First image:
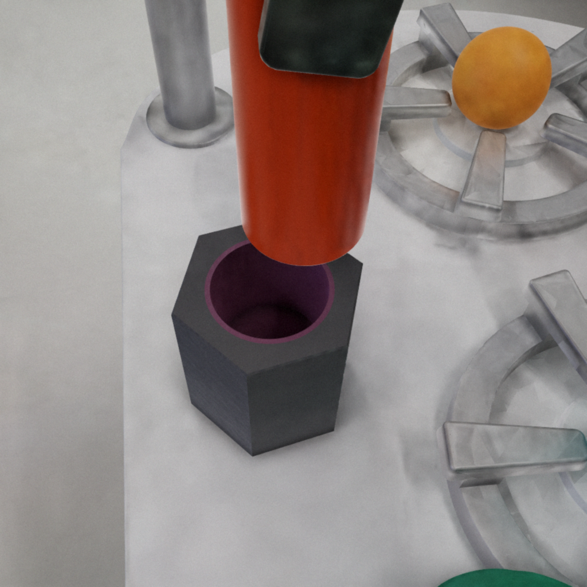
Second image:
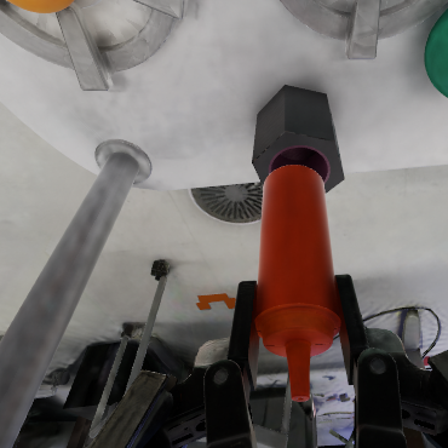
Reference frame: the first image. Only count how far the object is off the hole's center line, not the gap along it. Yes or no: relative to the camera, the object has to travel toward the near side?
Yes

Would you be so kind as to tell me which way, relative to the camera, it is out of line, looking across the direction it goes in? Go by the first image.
Away from the camera

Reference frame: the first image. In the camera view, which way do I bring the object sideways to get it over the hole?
To the left

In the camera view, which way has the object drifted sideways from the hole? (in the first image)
To the right
